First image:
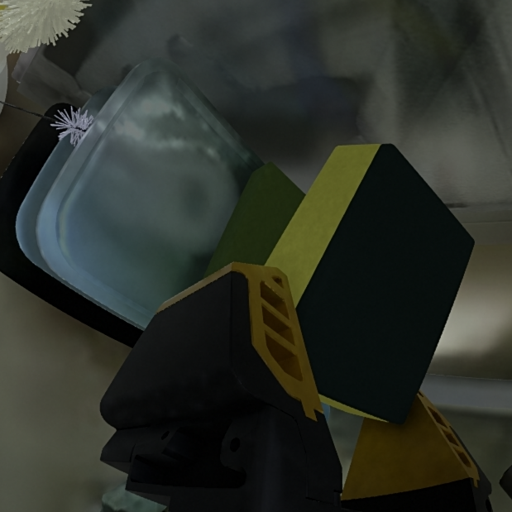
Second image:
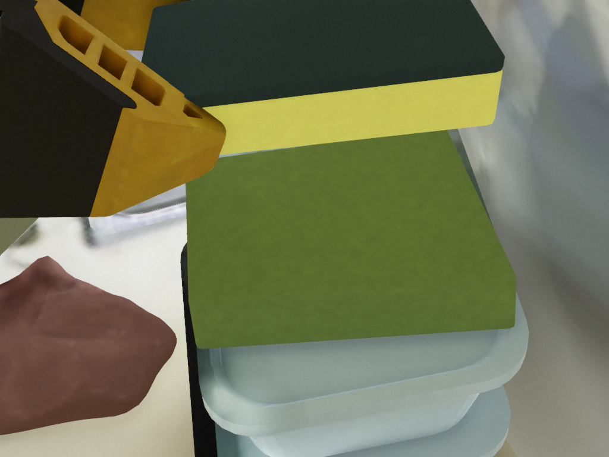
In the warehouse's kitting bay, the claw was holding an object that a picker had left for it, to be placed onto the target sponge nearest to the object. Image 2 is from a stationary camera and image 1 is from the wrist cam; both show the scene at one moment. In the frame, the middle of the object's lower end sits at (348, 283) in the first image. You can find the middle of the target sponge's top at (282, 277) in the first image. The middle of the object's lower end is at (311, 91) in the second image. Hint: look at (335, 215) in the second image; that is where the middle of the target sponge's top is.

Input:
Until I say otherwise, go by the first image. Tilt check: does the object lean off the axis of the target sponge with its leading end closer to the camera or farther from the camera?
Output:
Farther

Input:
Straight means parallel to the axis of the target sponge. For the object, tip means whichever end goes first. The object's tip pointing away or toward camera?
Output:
away

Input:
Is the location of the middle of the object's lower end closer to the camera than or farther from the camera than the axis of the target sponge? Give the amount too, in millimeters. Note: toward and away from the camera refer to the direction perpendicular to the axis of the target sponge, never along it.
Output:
11 mm closer

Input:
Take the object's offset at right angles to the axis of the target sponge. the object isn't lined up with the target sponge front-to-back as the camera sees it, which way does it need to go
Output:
back, away from the camera
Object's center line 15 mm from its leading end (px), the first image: (374, 284)
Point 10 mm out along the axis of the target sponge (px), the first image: (296, 279)
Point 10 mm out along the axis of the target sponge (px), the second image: (334, 195)
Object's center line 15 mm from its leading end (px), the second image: (303, 48)
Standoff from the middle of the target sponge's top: 49 mm
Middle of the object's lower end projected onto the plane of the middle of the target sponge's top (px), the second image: (318, 197)
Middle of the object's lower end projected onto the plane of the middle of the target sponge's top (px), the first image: (267, 277)

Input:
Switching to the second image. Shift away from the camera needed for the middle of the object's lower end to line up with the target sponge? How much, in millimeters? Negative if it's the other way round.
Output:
-9

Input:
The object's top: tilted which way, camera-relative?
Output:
Away from the camera.

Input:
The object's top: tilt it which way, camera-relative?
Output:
Toward the camera.
